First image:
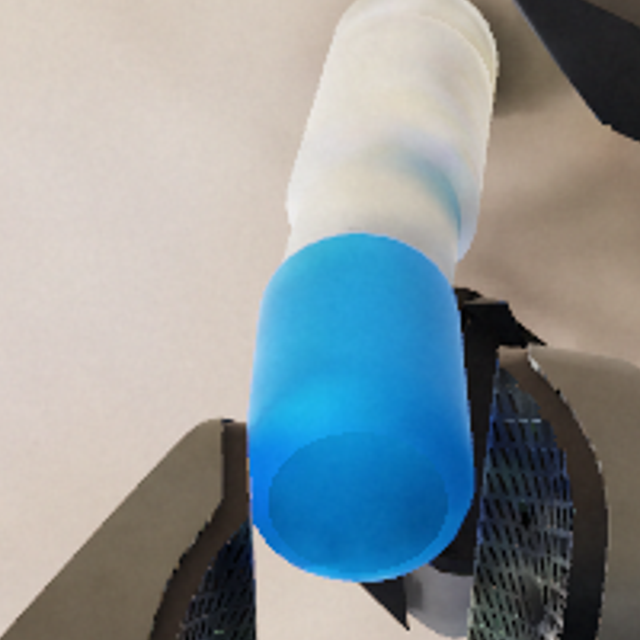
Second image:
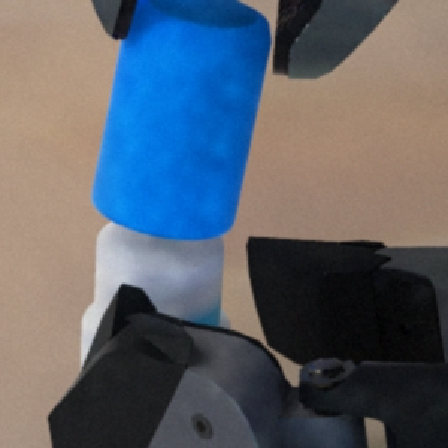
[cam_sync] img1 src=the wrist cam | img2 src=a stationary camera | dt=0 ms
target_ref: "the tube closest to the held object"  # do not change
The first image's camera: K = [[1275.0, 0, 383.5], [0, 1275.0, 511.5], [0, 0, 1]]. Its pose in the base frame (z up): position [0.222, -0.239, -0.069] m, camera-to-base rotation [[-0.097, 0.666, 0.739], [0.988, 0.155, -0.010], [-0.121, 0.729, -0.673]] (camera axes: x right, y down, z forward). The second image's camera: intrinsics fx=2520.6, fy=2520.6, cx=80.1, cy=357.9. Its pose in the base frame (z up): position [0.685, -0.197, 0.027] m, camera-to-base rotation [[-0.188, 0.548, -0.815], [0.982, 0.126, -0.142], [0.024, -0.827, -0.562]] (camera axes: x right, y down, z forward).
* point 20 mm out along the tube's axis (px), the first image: (342, 397)
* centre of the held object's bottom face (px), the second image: (162, 209)
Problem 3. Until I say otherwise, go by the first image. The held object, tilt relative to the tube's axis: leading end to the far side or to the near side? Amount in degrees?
far side, 10°
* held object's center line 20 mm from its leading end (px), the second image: (184, 99)
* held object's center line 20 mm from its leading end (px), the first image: (358, 415)
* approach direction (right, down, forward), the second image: [-0.02, 0.83, 0.56]
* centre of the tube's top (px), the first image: (364, 291)
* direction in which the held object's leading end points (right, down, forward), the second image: [-0.17, 0.88, 0.44]
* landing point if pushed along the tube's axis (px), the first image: (365, 293)
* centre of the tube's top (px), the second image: (160, 239)
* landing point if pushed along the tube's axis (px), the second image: (161, 239)
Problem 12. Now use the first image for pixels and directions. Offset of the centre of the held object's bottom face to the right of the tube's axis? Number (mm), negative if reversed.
0
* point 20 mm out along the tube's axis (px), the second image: (165, 136)
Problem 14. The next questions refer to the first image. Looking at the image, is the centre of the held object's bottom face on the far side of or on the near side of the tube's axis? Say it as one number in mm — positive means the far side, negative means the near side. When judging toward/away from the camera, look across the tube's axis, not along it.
0
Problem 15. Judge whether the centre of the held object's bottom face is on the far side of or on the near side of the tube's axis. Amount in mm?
0 mm
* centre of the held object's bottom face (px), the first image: (358, 323)
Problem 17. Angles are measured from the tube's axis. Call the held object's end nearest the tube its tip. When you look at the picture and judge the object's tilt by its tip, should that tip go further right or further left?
The tip should go further right.
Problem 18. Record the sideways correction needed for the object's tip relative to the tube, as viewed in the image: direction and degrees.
Right, 6°
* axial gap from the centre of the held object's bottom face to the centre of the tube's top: 6 mm
